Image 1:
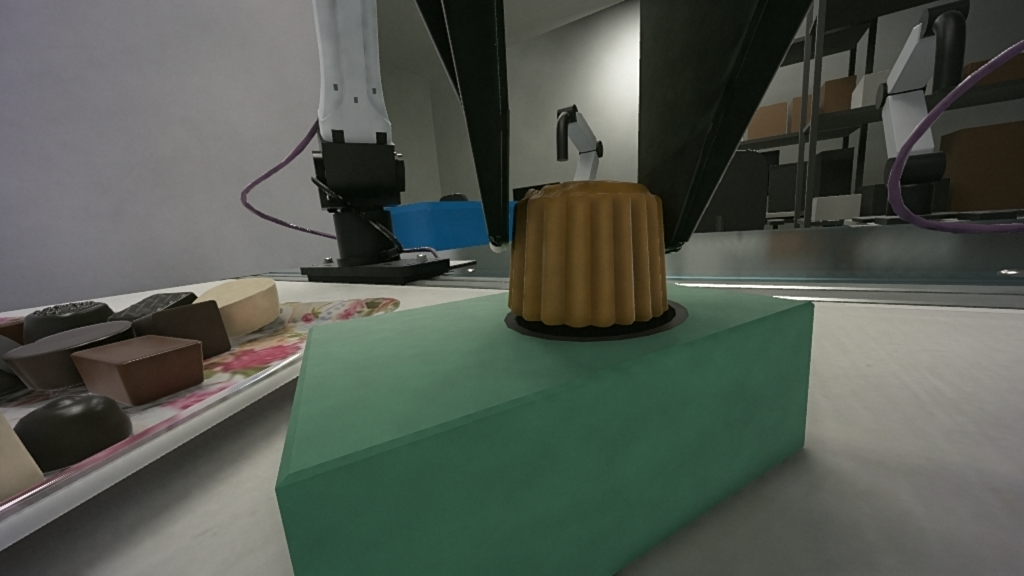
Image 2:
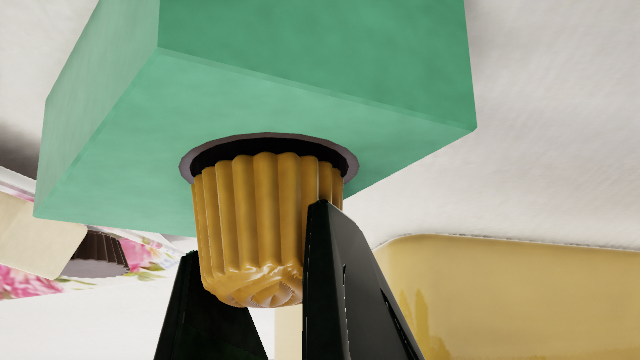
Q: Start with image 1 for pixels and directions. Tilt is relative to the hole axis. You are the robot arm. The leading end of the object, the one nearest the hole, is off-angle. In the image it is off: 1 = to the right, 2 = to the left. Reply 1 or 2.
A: 2
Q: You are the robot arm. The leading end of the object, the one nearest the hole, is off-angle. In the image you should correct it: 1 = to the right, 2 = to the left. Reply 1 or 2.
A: 1
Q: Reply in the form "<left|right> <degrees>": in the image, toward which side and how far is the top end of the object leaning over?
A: right 3
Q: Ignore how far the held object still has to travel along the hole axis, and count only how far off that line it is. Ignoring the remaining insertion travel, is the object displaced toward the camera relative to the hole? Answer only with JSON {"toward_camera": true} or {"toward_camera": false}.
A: {"toward_camera": true}
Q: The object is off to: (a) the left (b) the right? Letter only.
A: a
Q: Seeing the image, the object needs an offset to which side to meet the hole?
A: The right
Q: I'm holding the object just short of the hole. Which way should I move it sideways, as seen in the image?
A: Right.
